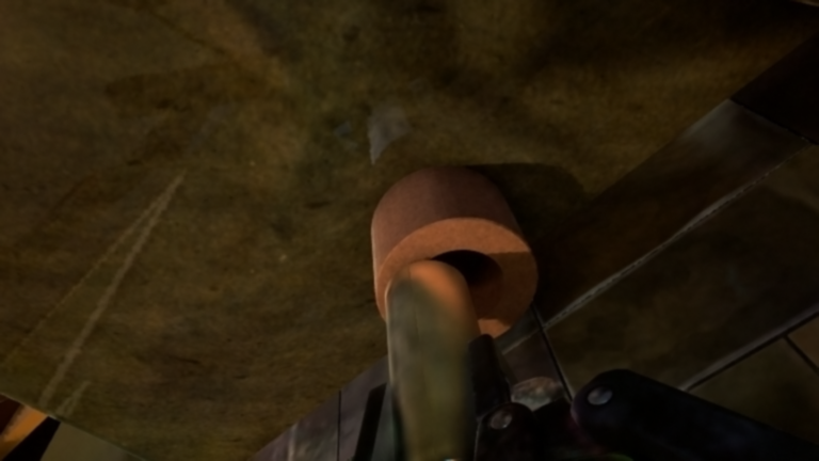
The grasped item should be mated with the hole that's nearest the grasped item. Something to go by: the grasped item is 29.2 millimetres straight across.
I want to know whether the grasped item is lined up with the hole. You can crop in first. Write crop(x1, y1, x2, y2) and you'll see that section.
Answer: crop(300, 131, 630, 461)
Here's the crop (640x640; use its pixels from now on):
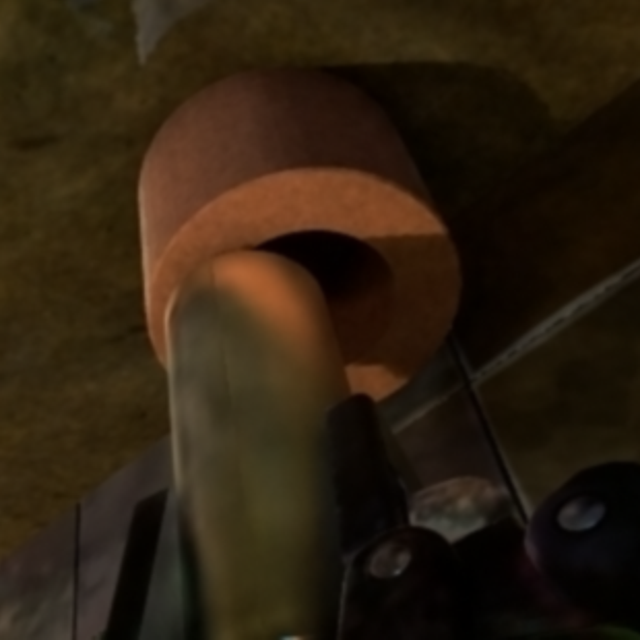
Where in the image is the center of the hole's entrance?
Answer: (306, 307)
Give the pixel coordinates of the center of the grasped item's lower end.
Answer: (245, 315)
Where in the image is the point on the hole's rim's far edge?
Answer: (321, 376)
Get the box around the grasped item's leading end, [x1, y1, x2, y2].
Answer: [164, 248, 325, 377]
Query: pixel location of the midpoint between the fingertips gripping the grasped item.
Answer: (281, 498)
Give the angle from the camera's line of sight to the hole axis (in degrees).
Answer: 39
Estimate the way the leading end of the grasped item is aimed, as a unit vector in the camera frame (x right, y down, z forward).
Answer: [-0.07, -0.50, 0.86]
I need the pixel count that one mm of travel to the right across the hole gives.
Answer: 5.5
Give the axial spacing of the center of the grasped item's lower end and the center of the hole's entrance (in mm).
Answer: 1.4
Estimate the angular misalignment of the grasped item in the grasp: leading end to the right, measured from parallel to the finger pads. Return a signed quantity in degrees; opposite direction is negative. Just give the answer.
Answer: 0
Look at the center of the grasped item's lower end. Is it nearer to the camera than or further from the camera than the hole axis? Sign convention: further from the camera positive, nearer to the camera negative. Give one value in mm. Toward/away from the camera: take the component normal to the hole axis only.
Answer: -2.5
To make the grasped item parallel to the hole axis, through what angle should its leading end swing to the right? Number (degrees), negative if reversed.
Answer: -1
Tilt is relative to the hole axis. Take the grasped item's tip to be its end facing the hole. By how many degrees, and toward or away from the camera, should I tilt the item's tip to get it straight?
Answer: 2 degrees, toward the camera.
